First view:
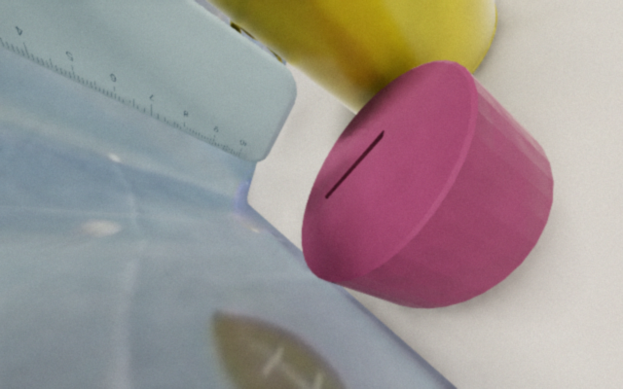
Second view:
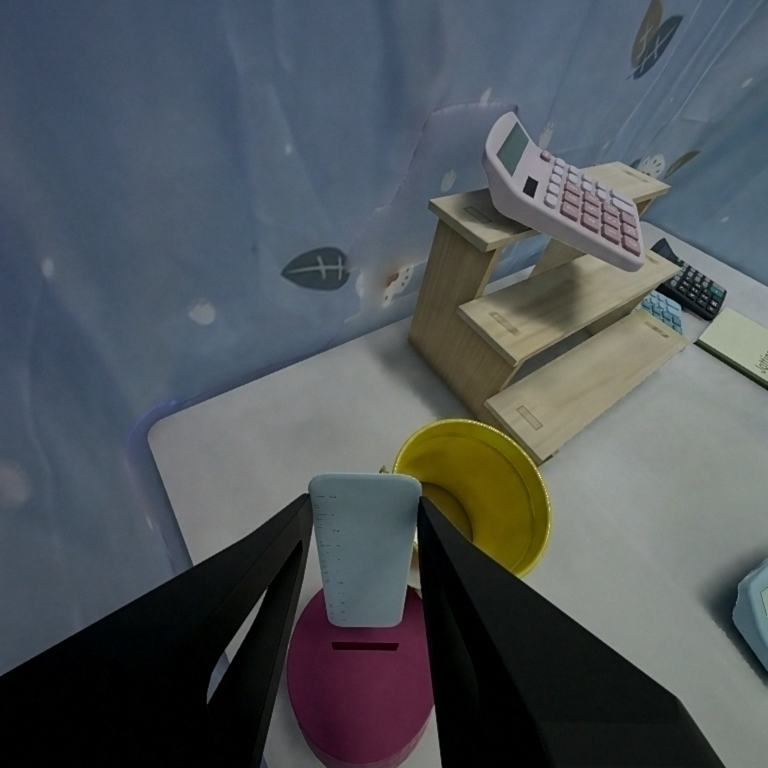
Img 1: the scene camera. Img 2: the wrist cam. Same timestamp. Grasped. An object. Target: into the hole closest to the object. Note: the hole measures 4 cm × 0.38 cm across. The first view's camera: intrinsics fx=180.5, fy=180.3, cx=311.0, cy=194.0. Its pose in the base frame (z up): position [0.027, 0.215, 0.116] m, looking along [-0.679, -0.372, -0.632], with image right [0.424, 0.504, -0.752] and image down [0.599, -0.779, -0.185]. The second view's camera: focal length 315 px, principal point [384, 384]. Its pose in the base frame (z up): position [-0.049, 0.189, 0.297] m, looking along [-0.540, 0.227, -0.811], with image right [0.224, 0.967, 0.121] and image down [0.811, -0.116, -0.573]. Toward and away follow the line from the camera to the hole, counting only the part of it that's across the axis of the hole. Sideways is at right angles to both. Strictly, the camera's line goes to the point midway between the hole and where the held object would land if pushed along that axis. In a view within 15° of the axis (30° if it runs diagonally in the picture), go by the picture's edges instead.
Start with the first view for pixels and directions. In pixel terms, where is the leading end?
[280, 132]
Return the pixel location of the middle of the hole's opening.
[350, 170]
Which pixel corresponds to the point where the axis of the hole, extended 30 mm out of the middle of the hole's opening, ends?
[288, 134]
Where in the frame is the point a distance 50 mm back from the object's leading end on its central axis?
[111, 38]
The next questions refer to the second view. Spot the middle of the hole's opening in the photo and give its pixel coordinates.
[364, 646]
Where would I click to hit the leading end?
[364, 626]
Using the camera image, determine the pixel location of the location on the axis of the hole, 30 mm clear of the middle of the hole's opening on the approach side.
[364, 622]
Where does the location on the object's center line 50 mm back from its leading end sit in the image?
[364, 580]
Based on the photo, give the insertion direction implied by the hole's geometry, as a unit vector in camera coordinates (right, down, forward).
[-0.02, 0.86, 0.51]
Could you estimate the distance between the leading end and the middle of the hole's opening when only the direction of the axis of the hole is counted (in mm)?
33.1 mm
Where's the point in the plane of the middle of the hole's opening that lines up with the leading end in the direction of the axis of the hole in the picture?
[365, 652]
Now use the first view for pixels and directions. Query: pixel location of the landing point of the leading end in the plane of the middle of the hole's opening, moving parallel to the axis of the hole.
[352, 173]
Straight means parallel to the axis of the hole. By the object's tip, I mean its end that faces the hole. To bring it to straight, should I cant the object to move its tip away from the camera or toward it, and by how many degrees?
Tip toward the camera, 3.4°
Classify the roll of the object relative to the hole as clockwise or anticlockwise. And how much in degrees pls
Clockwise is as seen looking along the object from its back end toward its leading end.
Anticlockwise, 0.6°
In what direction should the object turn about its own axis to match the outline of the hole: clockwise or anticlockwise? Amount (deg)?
Clockwise, 0.6°
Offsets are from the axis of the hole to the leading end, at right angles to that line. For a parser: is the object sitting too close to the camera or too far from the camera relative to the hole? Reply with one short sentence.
It is too close to the camera.
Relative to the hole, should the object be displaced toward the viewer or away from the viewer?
Away from the viewer
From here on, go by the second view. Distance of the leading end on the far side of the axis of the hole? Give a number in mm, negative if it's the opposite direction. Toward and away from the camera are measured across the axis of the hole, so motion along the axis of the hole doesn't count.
-3.0
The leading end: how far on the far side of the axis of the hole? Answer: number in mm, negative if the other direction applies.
-3.0
